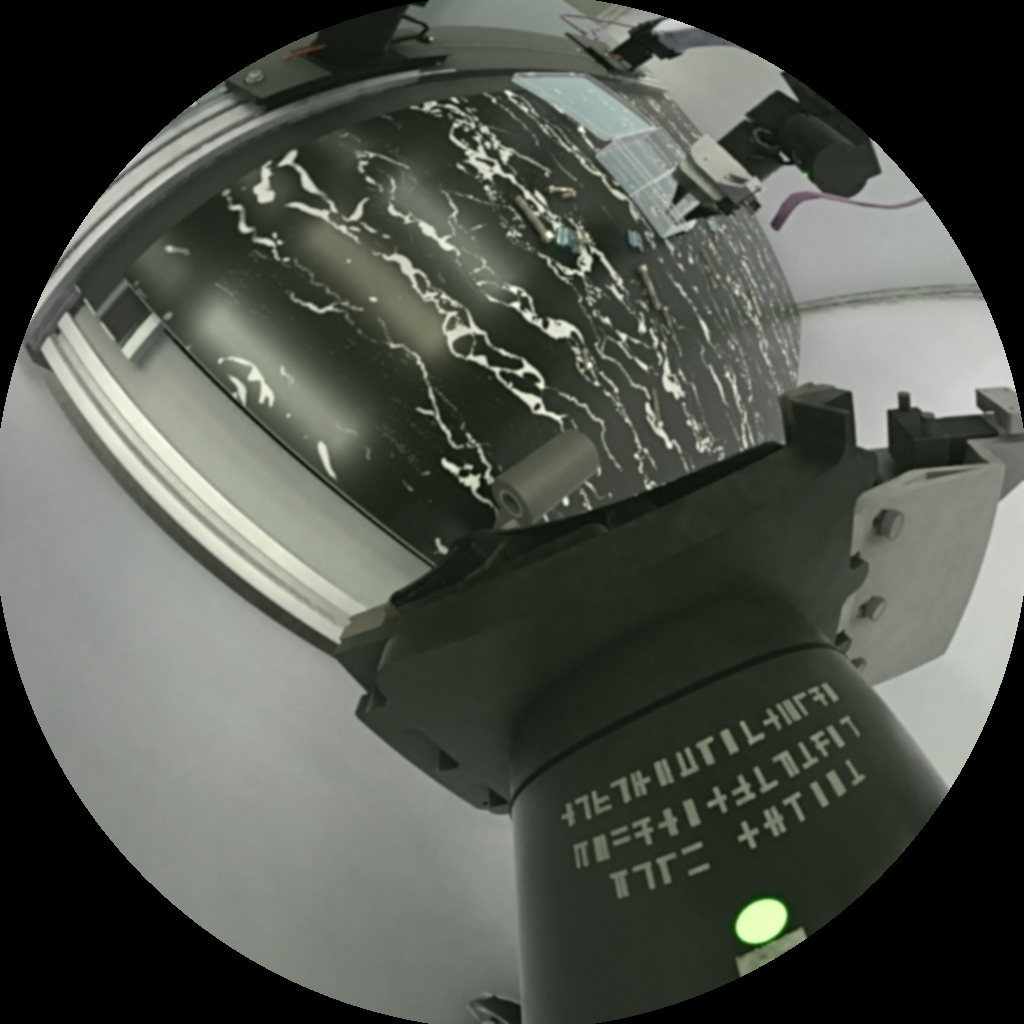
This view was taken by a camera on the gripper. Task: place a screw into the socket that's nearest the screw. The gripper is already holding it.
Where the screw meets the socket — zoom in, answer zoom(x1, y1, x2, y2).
zoom(470, 480, 570, 580)
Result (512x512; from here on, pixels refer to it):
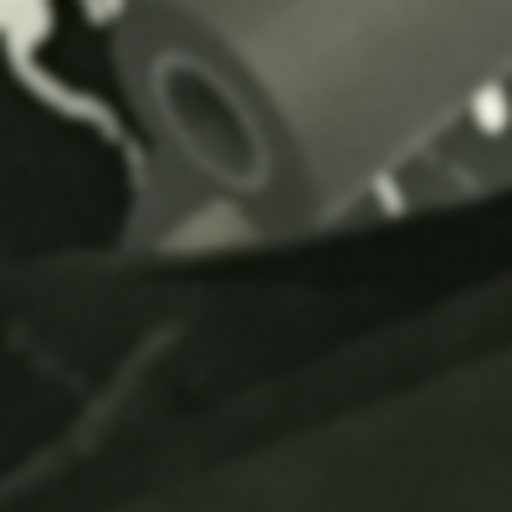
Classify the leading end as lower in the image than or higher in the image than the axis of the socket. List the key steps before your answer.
Leading end at (240, 224), socket at (209, 122)
Gap along the axis ≈ 2.8 mm
Pushed straight in, it lands at (264, 205)
Its miss has a component of 99.0 px down in the image
Scale that way ≈ 11.82 px/mm
Offset = 99.0 / 11.82 = 8.4 mm
So: Lower
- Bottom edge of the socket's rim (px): (252, 178)
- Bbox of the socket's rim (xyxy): [162, 63, 258, 180]
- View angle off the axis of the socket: 66°
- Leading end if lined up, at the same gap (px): (185, 141)
